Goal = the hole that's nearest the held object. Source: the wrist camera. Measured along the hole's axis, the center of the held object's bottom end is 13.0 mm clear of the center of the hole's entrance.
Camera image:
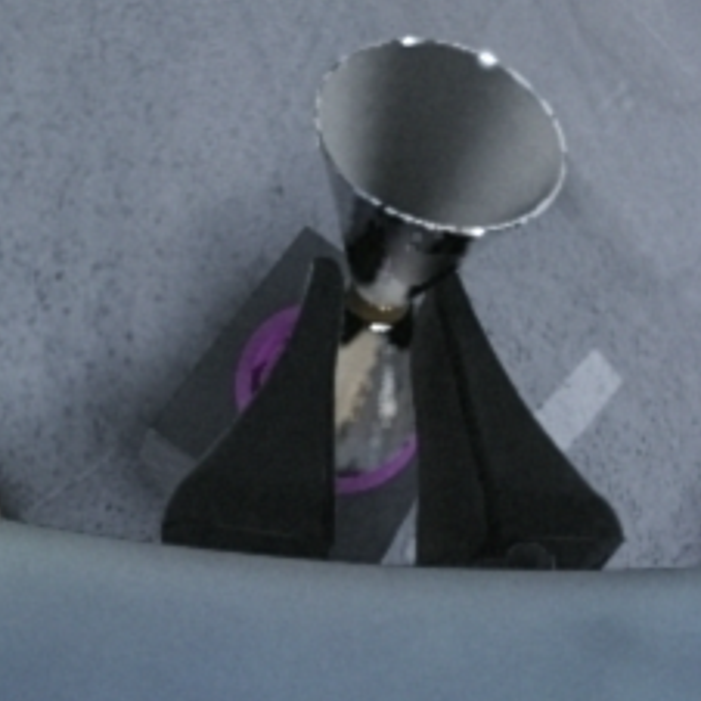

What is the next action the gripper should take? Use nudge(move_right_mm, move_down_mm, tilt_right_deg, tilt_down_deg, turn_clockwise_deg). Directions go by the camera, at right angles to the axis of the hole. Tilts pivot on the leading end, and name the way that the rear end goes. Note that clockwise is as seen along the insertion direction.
nudge(2.2, -5.4, 11, 3, 0)
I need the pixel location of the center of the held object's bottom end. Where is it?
(340, 397)
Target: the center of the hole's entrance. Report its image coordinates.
(334, 394)
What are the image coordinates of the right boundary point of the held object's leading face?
(420, 401)
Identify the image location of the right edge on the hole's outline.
(412, 404)
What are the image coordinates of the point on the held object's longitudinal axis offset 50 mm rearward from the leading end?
(372, 314)
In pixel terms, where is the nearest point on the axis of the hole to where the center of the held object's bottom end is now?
(348, 380)
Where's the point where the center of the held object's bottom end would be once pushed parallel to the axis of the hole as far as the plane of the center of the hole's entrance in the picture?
(326, 410)
